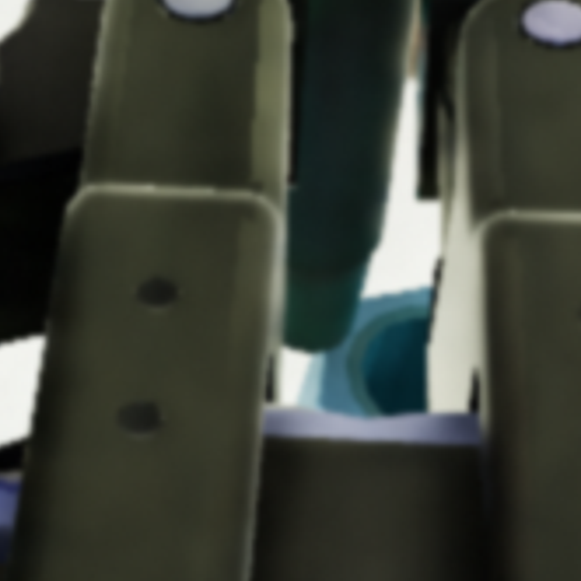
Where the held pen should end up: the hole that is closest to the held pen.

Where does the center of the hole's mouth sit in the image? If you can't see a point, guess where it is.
(444, 380)
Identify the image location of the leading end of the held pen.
(310, 319)
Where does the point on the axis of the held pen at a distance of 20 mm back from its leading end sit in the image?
(326, 181)
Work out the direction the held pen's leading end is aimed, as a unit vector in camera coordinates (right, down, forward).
[-0.12, 0.66, 0.74]
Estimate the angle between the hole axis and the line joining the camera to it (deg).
44.4
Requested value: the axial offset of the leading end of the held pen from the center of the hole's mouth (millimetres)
5
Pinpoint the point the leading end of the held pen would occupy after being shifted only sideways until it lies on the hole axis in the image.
(457, 347)
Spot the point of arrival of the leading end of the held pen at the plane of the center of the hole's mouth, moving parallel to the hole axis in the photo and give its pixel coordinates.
(298, 353)
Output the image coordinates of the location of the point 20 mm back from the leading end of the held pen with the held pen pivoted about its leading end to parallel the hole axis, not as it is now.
(358, 175)
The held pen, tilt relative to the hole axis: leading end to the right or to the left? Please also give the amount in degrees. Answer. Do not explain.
7.3° right
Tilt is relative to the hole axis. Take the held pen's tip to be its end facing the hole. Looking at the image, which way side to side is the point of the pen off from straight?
Right
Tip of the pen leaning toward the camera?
No
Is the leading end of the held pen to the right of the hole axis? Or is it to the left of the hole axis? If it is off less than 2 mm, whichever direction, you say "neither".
left
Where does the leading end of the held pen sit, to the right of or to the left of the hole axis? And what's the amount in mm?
15 mm left
